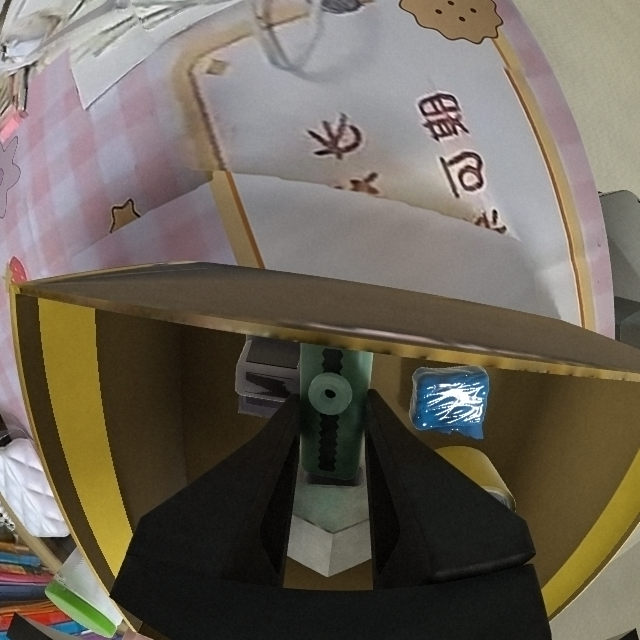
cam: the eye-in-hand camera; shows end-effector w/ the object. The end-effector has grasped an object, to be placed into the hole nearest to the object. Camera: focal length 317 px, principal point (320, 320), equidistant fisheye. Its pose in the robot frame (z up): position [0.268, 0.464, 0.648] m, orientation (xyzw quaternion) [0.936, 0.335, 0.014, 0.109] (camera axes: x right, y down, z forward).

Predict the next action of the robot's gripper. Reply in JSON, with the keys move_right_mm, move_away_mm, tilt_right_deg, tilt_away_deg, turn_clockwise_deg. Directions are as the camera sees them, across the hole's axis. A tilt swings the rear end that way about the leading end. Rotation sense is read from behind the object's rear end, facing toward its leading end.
{"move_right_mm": 1.8, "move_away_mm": -0.3, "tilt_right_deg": 0, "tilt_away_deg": 0, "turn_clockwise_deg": -13}
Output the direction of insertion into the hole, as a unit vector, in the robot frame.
[0.60, -0.80, 0.00]
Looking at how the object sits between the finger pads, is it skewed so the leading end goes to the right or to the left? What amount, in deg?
left, 2 degrees
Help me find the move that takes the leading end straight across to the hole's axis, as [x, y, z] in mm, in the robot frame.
[1.4, 1.0, 0.4]
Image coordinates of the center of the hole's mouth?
(334, 474)
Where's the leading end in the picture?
(330, 470)
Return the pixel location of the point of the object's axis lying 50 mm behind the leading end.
(337, 359)
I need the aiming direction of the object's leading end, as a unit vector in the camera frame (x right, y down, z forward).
[-0.04, 0.98, 0.22]
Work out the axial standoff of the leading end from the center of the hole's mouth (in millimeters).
2 mm
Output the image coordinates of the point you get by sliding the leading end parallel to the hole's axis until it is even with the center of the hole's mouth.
(329, 473)
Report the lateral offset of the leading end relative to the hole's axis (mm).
2 mm
